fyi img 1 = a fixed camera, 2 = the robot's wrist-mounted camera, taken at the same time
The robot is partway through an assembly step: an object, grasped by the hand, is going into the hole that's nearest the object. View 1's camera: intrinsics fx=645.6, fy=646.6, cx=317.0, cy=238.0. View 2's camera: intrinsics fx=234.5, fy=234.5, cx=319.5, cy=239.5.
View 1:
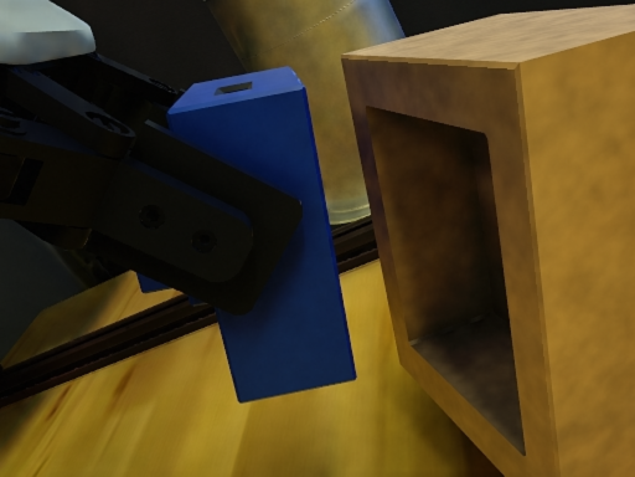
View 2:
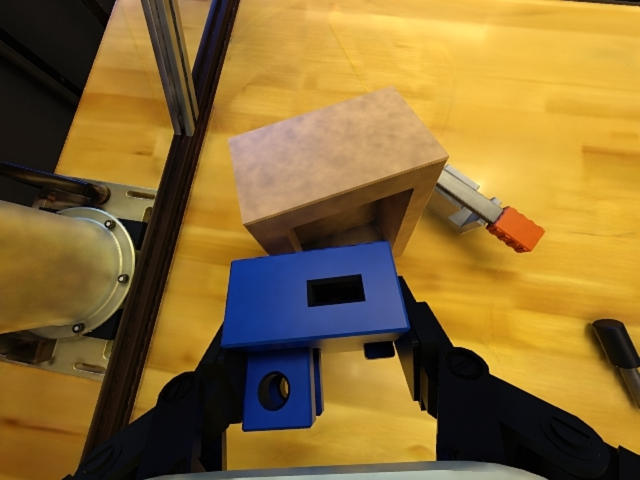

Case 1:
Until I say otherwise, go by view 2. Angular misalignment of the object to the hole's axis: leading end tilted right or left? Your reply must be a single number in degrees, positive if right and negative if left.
12.6
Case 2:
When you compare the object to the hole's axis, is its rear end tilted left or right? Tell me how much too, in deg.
12.6° left
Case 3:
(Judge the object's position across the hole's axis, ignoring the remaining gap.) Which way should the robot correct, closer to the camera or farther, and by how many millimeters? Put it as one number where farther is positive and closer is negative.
+18.5 mm
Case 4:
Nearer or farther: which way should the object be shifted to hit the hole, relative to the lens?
Farther
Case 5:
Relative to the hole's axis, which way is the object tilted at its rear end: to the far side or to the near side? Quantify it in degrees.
3.1° to the near side
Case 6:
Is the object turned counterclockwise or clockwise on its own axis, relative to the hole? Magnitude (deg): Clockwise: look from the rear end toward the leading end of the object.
0.6° counterclockwise
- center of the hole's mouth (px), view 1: (438, 265)
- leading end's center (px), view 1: (321, 209)
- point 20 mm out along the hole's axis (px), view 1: (371, 288)
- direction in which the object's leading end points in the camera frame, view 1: [0.98, -0.19, 0.03]
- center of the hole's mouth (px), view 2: (350, 245)
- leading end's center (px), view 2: (321, 282)
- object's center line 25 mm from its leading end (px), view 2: (325, 332)
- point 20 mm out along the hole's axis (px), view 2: (362, 273)
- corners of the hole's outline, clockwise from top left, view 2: (284, 230), (414, 187), (390, 253), (311, 280)
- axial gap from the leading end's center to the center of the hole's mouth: 22.2 mm
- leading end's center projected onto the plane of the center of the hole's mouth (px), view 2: (309, 246)
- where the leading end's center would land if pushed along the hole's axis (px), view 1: (390, 188)
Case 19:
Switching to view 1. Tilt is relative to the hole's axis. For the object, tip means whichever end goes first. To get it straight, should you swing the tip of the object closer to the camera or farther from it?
farther
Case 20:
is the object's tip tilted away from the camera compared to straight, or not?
no
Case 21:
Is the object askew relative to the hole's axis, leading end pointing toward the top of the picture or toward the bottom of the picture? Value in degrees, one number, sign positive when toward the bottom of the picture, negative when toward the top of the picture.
6.9
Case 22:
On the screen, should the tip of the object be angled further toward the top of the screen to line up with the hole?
Yes
